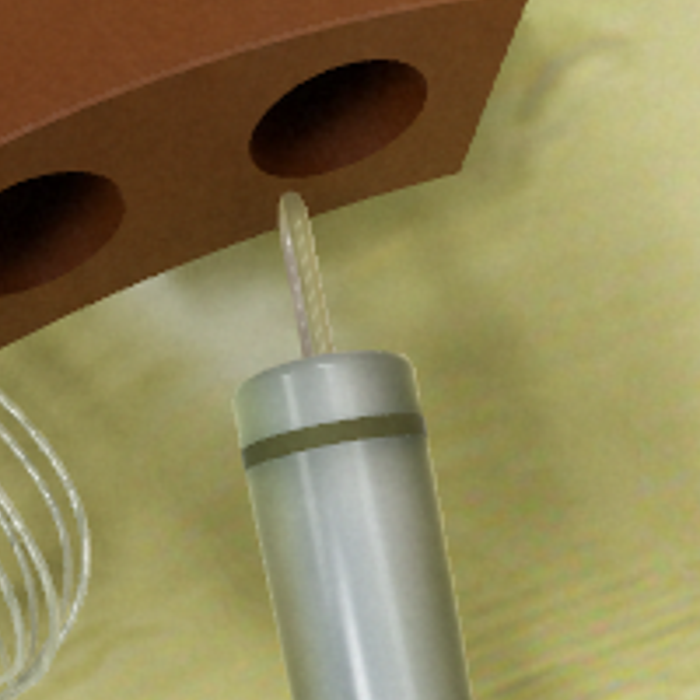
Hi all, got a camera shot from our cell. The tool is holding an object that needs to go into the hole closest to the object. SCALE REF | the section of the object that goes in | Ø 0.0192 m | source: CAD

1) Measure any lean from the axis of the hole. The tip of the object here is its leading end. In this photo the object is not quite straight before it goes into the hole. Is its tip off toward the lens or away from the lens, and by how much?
Toward the lens, 4.4°
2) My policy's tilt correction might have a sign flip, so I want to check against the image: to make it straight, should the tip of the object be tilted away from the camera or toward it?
The tip should be tilted away from the camera.
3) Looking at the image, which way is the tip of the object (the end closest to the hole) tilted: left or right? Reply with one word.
right
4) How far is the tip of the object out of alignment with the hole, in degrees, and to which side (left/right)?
14.7 degrees, right
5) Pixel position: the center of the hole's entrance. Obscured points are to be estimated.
(339, 121)
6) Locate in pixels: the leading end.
(287, 196)
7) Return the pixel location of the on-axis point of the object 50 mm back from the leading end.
(371, 643)
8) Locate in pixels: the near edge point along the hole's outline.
(318, 74)
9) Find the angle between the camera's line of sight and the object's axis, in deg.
66.6°
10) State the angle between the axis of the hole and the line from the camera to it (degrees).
57.7°
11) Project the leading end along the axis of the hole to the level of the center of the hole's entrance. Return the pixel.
(270, 163)
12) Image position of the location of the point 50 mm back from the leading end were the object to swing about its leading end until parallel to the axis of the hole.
(487, 612)
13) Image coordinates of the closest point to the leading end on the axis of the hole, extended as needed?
(358, 154)
